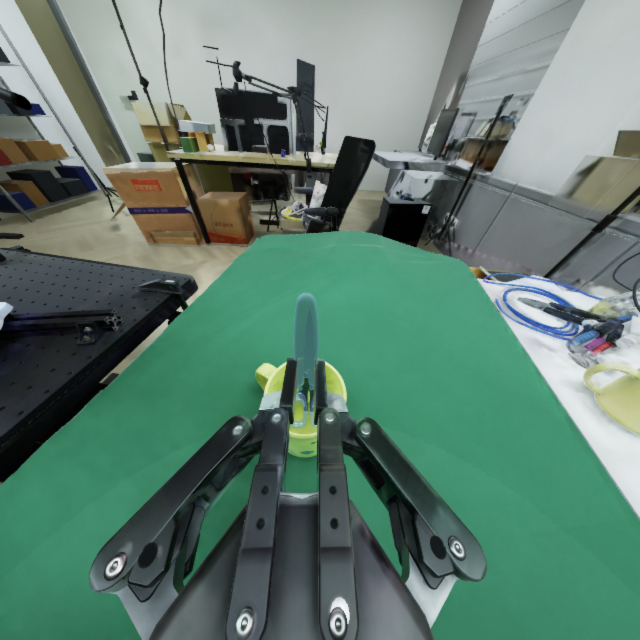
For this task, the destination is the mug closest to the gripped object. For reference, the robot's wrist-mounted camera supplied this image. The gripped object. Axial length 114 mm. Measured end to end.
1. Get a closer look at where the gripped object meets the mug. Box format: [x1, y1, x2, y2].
[220, 320, 380, 480]
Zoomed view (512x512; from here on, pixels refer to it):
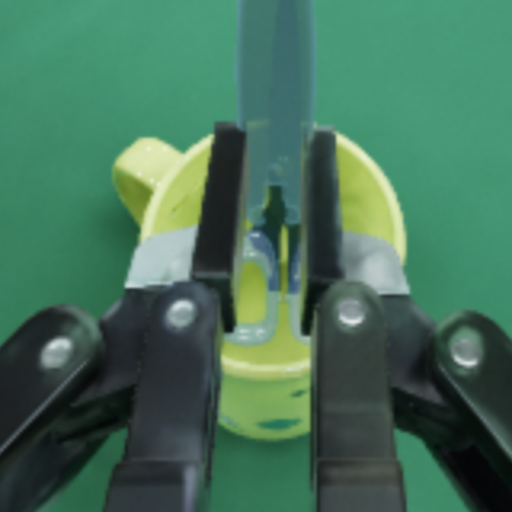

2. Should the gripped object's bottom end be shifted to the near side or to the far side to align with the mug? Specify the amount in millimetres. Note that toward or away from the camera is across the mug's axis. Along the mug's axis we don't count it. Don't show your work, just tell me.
Far side, 8.1 mm

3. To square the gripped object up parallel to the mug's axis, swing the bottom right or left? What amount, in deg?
0°

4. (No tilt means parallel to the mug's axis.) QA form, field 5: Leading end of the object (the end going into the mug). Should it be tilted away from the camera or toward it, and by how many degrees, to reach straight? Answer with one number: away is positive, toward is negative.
-4°

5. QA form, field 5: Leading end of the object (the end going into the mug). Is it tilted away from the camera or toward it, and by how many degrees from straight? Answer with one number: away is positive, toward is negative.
4°
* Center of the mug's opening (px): [274, 228]
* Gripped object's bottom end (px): [275, 215]
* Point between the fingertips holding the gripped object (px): [275, 150]
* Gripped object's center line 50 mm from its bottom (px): [275, 129]
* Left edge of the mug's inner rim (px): [149, 233]
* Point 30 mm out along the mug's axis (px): [273, 182]
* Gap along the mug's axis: 26.1 mm
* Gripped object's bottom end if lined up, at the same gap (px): [273, 189]
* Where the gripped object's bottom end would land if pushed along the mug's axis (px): [275, 253]
